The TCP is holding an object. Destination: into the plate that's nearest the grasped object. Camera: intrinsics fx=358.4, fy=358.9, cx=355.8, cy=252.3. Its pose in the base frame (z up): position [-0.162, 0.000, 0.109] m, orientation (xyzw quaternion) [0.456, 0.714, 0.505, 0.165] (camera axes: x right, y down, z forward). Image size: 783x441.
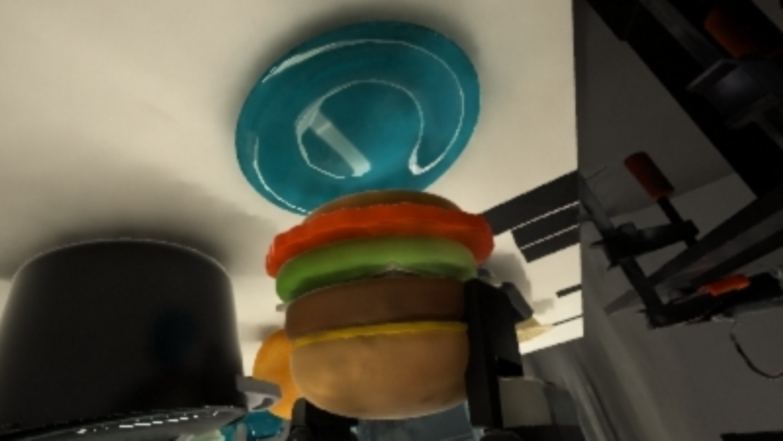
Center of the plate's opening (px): [361, 153]
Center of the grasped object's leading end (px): [381, 225]
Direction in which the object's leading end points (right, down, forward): [-0.07, -0.94, 0.33]
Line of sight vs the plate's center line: 50°
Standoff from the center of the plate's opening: 35.0 mm
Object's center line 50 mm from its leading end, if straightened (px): [421, 358]
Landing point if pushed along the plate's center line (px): [359, 155]

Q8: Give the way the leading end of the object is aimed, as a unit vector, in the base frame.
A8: [-0.18, 0.06, -0.98]

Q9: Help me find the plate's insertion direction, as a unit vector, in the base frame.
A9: [0.00, 0.00, -1.00]

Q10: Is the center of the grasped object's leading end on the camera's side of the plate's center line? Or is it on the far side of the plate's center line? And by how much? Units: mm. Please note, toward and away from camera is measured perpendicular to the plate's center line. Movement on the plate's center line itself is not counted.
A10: Far side, 1.0 mm

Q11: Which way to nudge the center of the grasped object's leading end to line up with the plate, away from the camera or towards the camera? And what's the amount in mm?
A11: Towards, 1.0 mm

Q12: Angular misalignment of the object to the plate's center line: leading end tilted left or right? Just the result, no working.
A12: Right

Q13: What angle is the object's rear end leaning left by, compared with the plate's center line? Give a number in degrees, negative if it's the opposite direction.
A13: 10

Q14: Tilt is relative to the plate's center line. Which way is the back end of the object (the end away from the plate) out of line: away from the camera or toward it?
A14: Away from the camera
